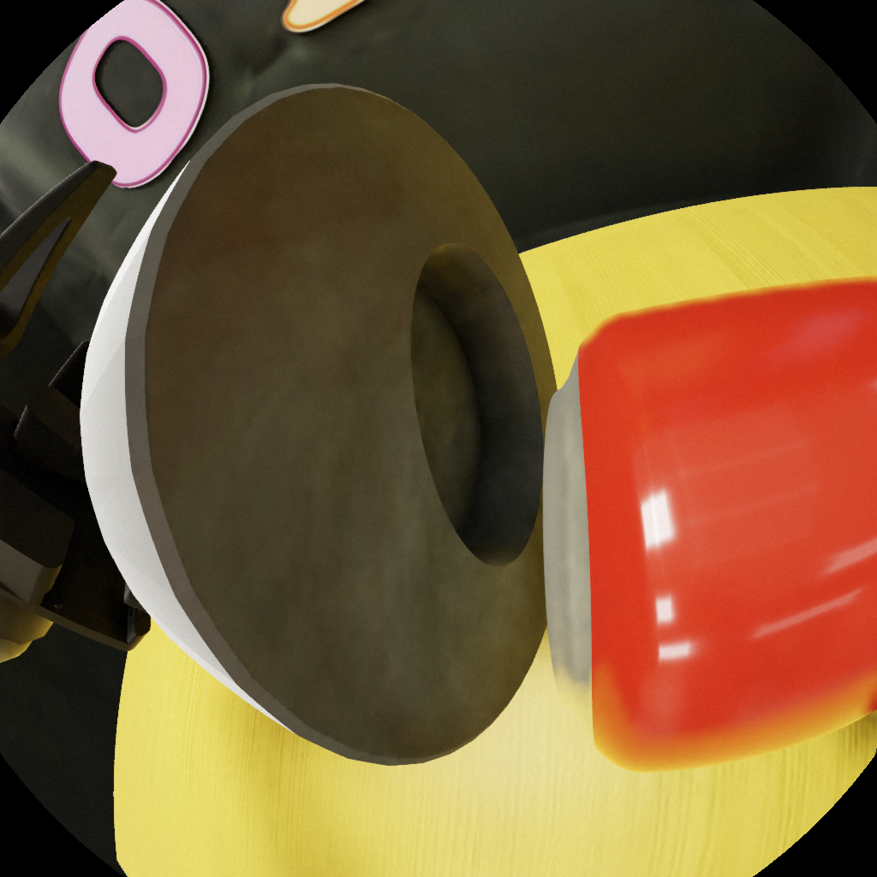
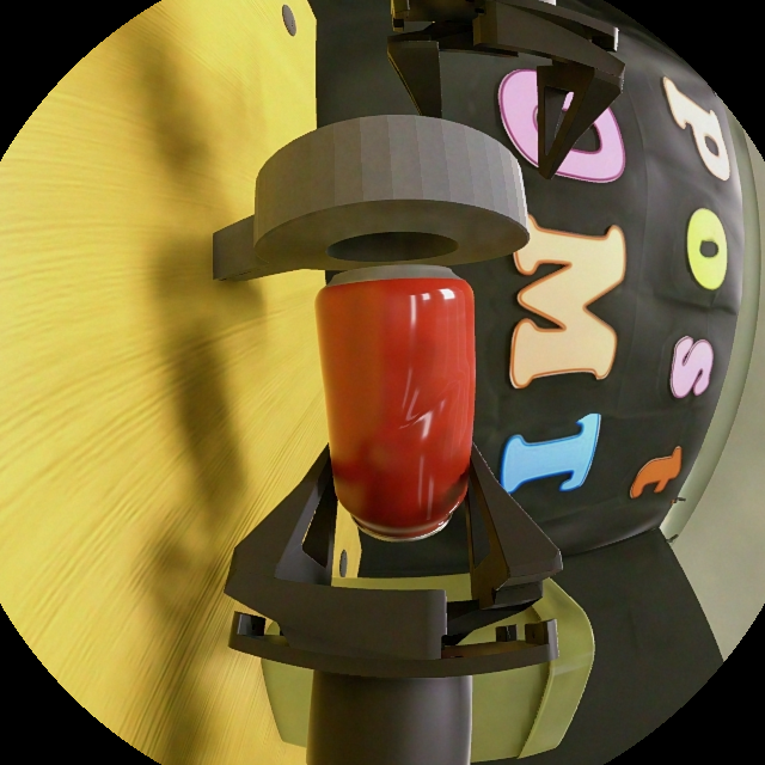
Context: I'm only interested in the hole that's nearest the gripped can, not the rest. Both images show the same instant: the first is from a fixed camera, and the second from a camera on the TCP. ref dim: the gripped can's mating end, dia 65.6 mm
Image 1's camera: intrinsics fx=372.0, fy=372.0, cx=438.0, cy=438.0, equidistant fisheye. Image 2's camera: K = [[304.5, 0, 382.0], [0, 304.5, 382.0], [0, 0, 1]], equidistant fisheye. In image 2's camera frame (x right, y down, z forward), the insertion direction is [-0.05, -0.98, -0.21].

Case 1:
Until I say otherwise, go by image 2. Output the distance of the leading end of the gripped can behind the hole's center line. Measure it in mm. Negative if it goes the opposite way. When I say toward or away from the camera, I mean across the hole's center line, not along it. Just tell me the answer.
-32.8
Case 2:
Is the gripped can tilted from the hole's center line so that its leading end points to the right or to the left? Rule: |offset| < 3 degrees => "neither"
neither
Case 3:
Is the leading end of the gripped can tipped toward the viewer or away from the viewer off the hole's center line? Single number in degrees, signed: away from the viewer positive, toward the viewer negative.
-3
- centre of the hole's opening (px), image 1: (501, 400)
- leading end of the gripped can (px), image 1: (576, 548)
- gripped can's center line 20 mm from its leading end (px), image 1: (703, 533)
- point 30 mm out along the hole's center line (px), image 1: (642, 379)
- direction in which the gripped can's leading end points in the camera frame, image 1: [-0.87, 0.15, 0.46]
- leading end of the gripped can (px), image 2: (392, 271)
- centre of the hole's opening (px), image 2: (392, 249)
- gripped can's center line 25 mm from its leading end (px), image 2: (395, 330)
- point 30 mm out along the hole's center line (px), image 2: (395, 305)
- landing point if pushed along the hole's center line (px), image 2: (390, 233)
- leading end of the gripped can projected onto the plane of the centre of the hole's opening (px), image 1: (478, 548)
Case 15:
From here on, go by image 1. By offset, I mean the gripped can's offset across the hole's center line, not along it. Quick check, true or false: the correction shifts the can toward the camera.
False
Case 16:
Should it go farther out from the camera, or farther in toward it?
Farther out from the camera, 17.6 mm.
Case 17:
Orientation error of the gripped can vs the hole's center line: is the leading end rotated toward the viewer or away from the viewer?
toward
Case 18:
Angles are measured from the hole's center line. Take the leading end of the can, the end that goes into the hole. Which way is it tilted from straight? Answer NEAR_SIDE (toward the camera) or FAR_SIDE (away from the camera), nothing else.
NEAR_SIDE
